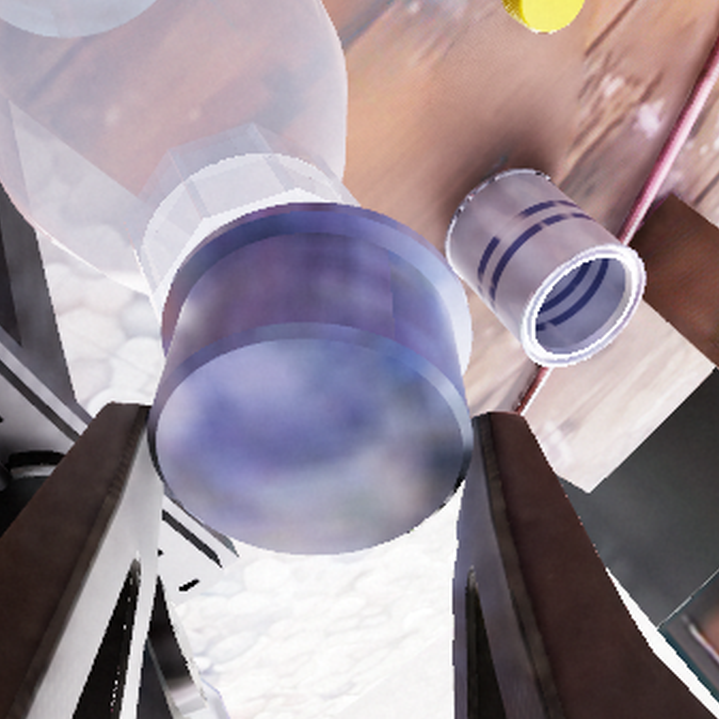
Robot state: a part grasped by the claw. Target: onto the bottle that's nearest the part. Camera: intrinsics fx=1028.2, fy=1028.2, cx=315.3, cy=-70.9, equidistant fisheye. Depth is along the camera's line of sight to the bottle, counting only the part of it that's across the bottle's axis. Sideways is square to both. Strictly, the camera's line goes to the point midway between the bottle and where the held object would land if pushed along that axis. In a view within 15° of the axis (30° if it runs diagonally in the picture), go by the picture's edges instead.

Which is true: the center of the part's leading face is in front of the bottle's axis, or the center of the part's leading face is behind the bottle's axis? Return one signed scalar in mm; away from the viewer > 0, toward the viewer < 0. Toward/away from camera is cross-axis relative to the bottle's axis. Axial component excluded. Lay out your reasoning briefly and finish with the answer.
Leading end at [316, 333], bottle at [273, 294]
Gap along the axis ≈ 7.3 mm
Pushed straight on, it lands at [293, 295]
Its miss has a component of 11.1 px away from the viewer
Scale that way ≈ 6.66 px/mm
Offset = 11.1 / 6.66 = 1.7 mm
Answer: 1.7
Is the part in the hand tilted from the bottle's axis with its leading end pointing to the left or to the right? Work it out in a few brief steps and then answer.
Leading end at [316, 333]
20 mm back along its center line: [308, 457]
If it were straight, that would be at [392, 455]
The difference has a component of 72.0 px to the left
At about 10.83 px/mm, that's 72.0 / 10.83 = 6.6 mm
Its back end leans asin(6.6 / 20) = 19° that way, so its leading end points to the right
Answer: Right
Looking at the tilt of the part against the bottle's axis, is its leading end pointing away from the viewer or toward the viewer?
Away
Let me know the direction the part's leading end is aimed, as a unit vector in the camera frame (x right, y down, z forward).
[0.03, -0.23, 0.97]
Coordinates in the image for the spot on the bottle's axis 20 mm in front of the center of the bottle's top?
[339, 407]
